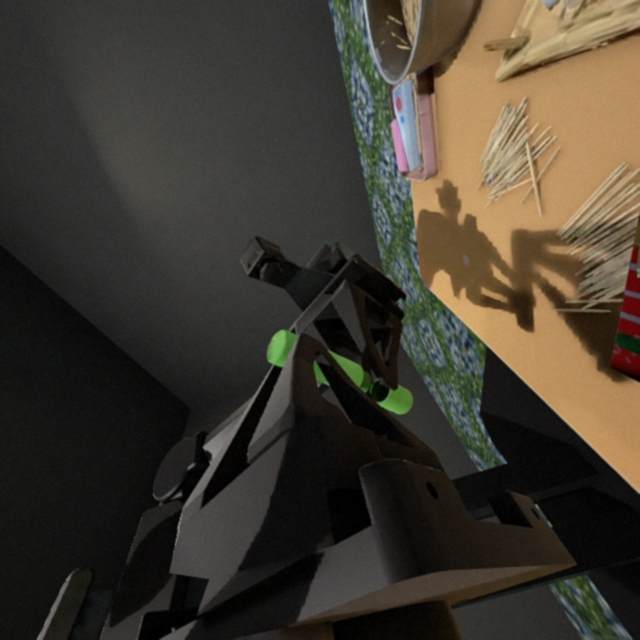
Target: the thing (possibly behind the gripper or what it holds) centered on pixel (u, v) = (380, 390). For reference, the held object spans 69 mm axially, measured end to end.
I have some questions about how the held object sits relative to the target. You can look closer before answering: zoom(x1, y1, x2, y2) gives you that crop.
zoom(320, 340, 420, 440)
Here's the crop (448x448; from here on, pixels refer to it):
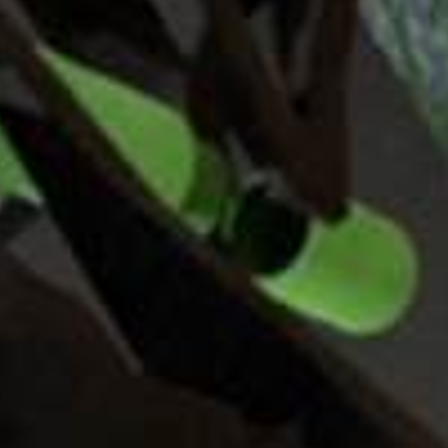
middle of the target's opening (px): (269, 226)
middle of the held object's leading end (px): (191, 191)
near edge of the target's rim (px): (306, 245)
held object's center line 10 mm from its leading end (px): (145, 171)
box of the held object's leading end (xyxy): [154, 143, 230, 240]
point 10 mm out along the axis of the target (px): (226, 205)
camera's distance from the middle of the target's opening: 18.8 cm
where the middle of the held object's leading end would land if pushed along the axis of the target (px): (267, 228)
